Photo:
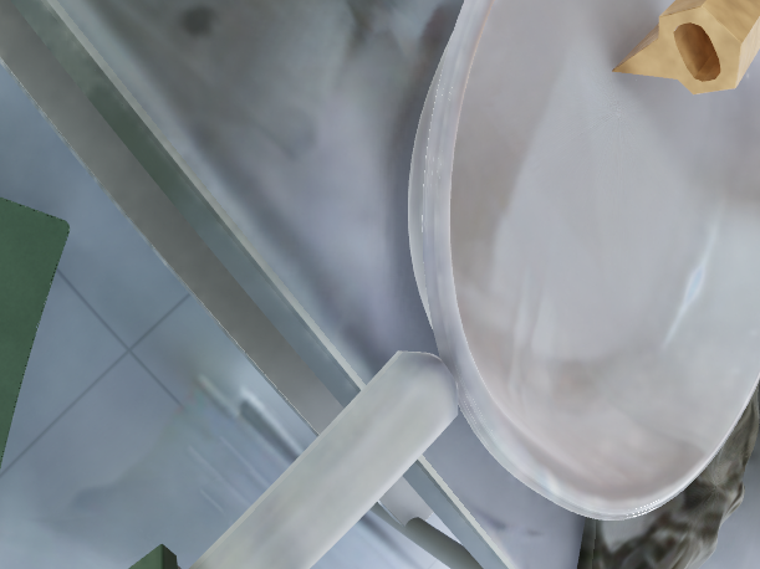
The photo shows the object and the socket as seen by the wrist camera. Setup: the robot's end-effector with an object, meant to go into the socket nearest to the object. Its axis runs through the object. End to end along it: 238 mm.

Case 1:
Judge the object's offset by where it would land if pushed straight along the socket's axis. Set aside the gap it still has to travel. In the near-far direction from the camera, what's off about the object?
It's too near the camera.
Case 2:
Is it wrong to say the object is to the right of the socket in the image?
No
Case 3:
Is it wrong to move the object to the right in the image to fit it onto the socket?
Yes
